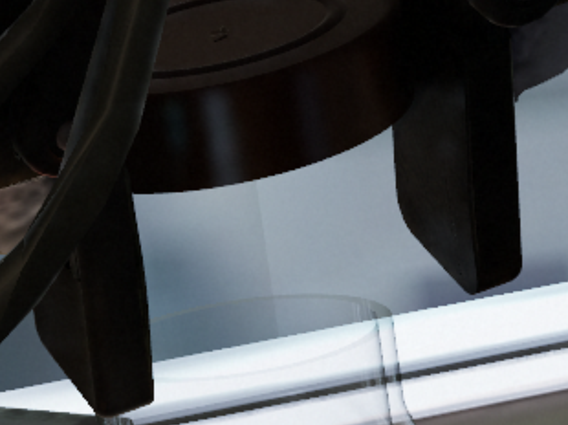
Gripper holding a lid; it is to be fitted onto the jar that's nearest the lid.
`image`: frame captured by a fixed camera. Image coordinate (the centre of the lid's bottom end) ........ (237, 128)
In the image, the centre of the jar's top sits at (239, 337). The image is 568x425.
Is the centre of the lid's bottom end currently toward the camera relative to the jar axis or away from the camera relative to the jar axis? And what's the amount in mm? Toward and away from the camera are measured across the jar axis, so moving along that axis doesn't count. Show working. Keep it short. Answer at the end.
Bottom at (237, 128), jar at (239, 337)
Gap along the axis ≈ 27.2 mm
Pushed straight on, it lands at (268, 342)
Its miss has a component of 9.4 px toward the camera
Scale that way ≈ 2.03 px/mm
Offset = 9.4 / 2.03 = 4.6 mm
Answer: Toward, 4.6 mm

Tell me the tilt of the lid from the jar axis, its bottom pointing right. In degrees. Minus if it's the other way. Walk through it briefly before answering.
Bottom at (237, 128)
10 mm back along its center line: (220, 50)
If it were straight, that would be at (225, 48)
The difference has a component of 5.1 px left
At about 8.26 px/mm, that's 5.1 / 8.26 = 0.6 mm
Its top leans asin(0.6 / 10) = 3° that way, so its bottom points right
Answer: 3

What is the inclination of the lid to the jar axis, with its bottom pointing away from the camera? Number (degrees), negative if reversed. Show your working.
If it were straight, the lid would be seen about 78° from end-on
It's seen about 73° from end-on
Its top leans 78 - 73 = 5° toward the camera, so its bottom points away from the camera
Answer: 5

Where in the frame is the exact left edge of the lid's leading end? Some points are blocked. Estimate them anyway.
(59, 165)

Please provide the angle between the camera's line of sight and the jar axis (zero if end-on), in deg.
76°

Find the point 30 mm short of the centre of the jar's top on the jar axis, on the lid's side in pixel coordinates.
(204, 102)

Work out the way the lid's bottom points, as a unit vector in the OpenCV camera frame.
[0.20, 0.91, 0.36]

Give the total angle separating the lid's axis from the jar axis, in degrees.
6°
